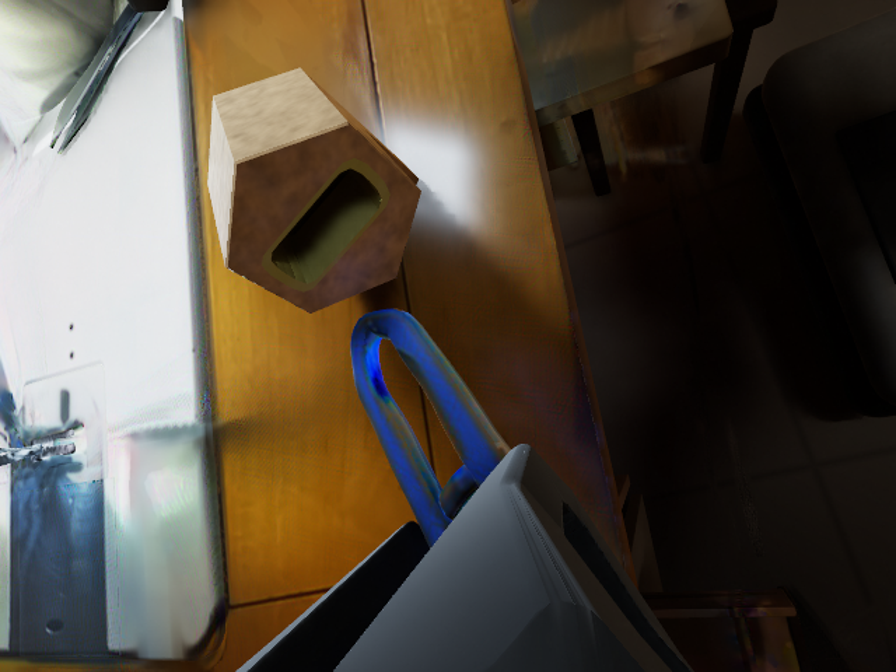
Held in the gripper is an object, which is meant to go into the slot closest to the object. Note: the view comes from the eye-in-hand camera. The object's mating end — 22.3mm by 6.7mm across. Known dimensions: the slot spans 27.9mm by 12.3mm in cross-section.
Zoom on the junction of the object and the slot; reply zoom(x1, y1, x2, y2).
zoom(50, 50, 600, 600)
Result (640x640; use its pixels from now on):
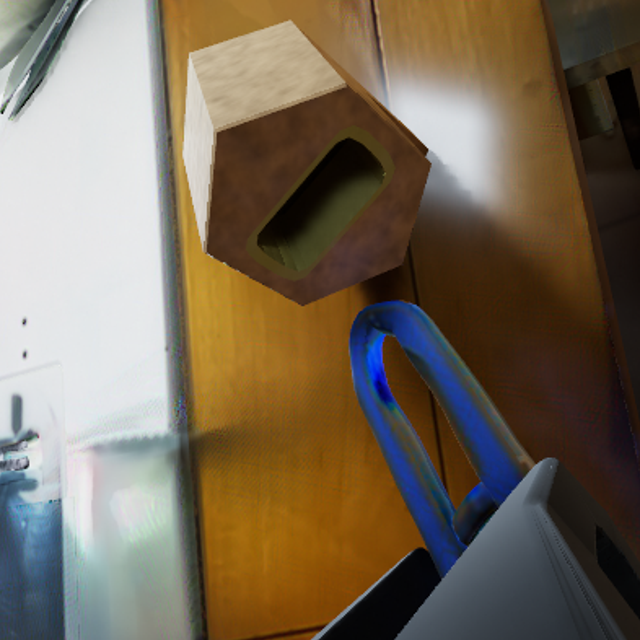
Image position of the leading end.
[369, 312]
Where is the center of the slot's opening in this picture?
[322, 207]
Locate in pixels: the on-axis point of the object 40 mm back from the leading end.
[467, 487]
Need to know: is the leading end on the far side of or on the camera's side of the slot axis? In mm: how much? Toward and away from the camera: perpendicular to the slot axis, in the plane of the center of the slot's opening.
Far side, 19.3 mm
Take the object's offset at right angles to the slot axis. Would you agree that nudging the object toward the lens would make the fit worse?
No
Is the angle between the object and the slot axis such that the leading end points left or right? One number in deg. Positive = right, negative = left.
-1
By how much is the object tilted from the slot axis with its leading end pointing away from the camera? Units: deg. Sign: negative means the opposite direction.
-18
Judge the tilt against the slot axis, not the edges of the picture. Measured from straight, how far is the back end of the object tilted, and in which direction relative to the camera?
18°, away from the camera
